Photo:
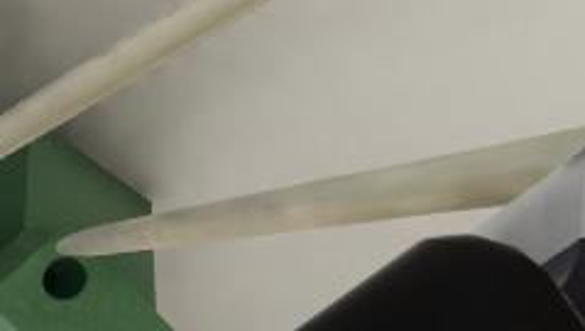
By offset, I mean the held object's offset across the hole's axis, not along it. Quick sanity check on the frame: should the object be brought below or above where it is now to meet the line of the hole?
Below
